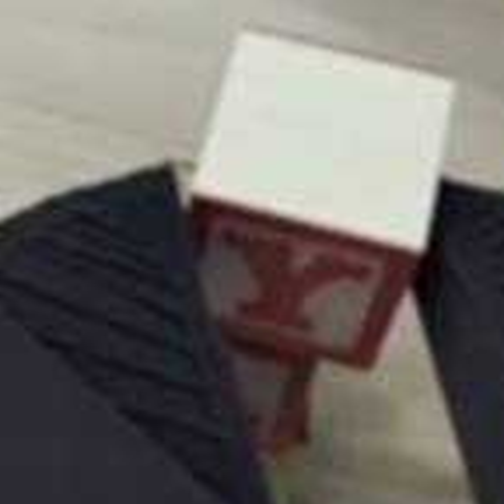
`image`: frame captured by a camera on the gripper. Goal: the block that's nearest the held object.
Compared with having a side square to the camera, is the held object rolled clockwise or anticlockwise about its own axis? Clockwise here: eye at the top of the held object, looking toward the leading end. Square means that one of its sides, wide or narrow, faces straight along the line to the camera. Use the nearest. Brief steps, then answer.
Across its leading end, its midline runs from (188, 234) to (388, 287)
Square to the camera, that would run from (190, 230) to (387, 291)
So it's rolled about 3° anticlockwise
Answer: anticlockwise
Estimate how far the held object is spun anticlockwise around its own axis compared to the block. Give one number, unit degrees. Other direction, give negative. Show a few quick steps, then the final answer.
Across its leading end, its midline runs from (188, 234) to (388, 287)
Matched to the block, that would run from (188, 237) to (388, 284)
So it's rolled about 2° clockwise
Answer: -2
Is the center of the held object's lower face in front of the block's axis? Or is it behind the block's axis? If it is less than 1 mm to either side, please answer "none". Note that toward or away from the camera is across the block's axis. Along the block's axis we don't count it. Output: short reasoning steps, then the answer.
Leading end at (287, 260), block at (235, 254)
Gap along the axis ≈ 4.2 mm
Pushed straight on, it lands at (283, 277)
Its miss has a component of 11.3 px toward the viewer
Scale that way ≈ 5.52 px/mm
Offset = 11.3 / 5.52 = 2.0 mm
Answer: in front
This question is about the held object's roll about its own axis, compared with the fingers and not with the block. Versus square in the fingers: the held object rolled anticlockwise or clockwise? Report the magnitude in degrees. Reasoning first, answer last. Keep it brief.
Across its leading end, its midline runs from (188, 234) to (388, 287)
Square in the fingers, that would run from (186, 260) to (388, 261)
So it's rolled about 18° clockwise
Answer: clockwise, 18 deg
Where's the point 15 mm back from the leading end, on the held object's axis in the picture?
(307, 198)
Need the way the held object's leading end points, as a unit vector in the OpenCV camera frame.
[-0.02, 0.56, 0.83]
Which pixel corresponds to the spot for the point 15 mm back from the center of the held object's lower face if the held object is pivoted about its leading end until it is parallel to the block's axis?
(305, 197)
